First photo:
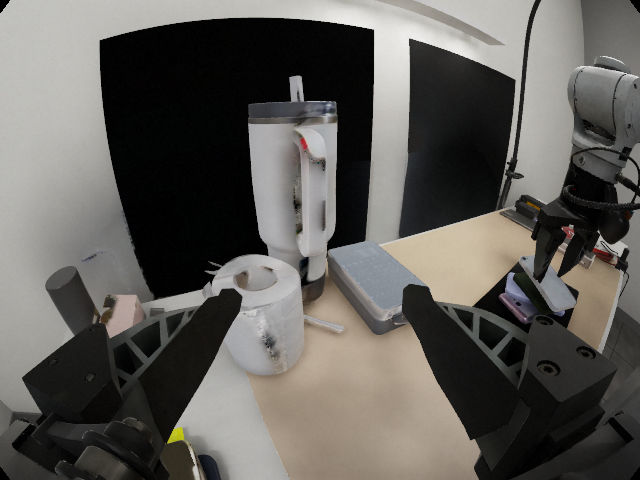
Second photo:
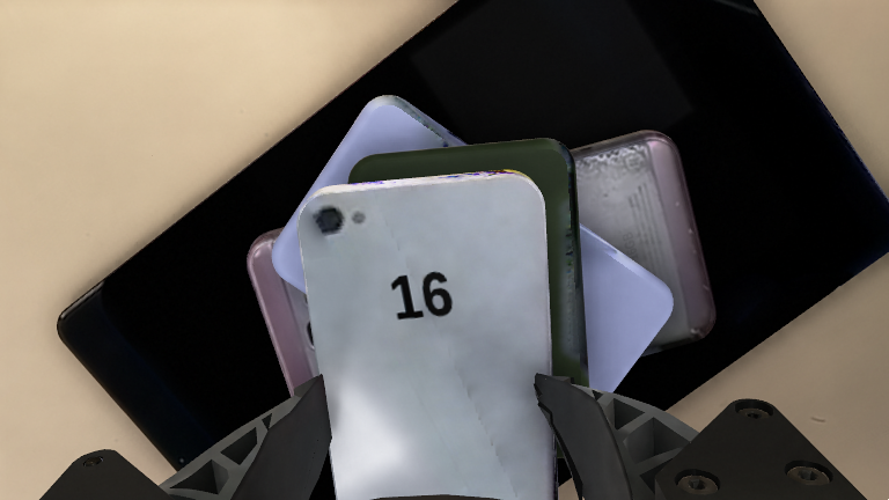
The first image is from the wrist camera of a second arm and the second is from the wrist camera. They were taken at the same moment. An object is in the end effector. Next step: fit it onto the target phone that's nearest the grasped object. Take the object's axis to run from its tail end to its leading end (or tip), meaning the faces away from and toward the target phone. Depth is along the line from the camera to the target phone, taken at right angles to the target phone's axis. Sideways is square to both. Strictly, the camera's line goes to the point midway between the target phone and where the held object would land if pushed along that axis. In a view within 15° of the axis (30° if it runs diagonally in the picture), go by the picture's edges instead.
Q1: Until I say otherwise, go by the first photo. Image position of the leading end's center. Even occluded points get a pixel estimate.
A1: [546, 282]

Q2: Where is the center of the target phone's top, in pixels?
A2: [541, 288]

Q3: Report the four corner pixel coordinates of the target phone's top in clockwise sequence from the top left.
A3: [512, 272], [537, 270], [569, 305], [544, 310]

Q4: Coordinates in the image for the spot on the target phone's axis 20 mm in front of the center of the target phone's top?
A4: [546, 278]

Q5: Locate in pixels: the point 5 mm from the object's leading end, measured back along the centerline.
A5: [548, 280]

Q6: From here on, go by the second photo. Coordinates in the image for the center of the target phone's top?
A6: [474, 312]

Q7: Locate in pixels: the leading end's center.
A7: [438, 386]

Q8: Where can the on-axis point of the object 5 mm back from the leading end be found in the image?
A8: [438, 395]

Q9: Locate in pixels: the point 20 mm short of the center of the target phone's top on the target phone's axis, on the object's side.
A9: [478, 330]

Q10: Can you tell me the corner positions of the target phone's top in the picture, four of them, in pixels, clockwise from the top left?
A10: [344, 158], [574, 137], [594, 456], [380, 477]

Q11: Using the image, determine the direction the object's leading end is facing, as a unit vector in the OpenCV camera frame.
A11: [-0.02, -0.27, 0.96]

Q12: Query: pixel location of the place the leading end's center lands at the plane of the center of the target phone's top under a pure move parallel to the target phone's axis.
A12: [437, 360]

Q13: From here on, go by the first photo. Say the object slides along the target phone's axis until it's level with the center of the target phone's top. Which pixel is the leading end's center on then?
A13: [540, 294]

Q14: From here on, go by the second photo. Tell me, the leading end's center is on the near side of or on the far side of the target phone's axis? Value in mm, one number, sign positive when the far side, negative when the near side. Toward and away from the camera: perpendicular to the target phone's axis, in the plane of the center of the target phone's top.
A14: 13

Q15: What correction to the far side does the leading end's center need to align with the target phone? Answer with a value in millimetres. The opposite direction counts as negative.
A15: -13

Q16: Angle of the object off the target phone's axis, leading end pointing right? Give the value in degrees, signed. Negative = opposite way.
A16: 0.9

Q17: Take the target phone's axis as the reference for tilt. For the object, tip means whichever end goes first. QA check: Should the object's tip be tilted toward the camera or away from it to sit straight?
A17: The tip should be tilted 7.1° away from the camera.

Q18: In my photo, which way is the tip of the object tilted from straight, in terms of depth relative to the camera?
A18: Toward the camera

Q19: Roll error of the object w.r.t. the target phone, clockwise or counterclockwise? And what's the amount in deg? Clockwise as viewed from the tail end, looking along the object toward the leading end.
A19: 0.3 degrees clockwise

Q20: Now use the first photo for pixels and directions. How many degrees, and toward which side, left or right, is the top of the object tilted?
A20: 5.4 degrees, right

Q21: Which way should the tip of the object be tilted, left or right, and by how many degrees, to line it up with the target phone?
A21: Right, 5.4 degrees
